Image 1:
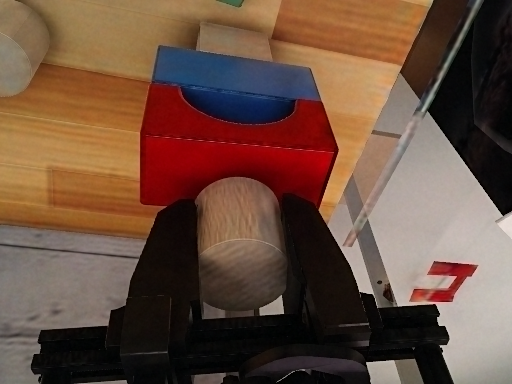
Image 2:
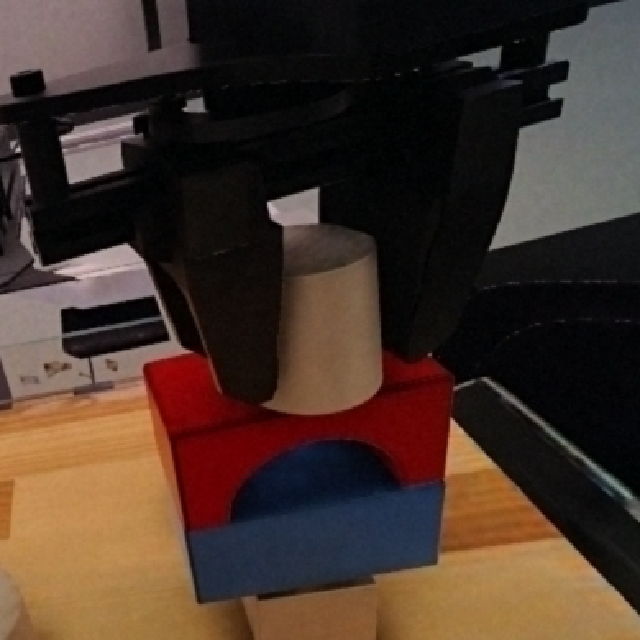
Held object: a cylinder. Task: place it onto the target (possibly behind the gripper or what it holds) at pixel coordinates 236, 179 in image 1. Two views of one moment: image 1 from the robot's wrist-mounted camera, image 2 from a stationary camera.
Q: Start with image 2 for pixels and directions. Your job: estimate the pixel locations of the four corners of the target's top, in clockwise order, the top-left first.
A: [140, 361], [376, 308], [458, 374], [169, 437]

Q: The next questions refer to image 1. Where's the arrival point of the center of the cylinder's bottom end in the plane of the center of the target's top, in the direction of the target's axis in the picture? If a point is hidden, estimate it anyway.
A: [235, 203]

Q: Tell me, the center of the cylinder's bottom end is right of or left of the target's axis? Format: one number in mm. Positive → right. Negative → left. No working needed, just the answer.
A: -1.0

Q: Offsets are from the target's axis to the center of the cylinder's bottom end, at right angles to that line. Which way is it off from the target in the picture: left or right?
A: Left

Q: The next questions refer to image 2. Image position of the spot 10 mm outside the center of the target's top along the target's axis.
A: [279, 331]

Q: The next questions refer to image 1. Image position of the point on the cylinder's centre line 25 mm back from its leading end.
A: [240, 266]

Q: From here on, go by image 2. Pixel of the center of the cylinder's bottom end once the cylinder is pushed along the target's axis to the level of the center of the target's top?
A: [306, 392]

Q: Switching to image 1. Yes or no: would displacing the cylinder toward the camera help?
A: Yes

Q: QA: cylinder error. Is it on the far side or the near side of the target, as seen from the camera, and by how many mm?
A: Far side, 10.2 mm

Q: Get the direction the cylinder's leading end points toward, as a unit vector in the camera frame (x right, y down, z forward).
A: [-0.08, -0.59, 0.81]

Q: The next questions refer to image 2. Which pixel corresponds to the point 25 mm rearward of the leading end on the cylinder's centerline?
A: [295, 268]

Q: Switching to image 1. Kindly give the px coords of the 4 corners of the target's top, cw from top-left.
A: [139, 132], [340, 150], [317, 218], [139, 206]

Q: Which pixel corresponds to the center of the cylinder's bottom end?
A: [236, 211]

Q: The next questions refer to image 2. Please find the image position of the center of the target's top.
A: [282, 367]

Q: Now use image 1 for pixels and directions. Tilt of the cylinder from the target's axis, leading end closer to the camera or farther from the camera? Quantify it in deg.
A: farther, 5°

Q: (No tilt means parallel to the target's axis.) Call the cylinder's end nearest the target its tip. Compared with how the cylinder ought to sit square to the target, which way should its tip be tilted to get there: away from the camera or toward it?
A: Toward it

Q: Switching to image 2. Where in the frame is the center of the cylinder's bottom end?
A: [305, 376]
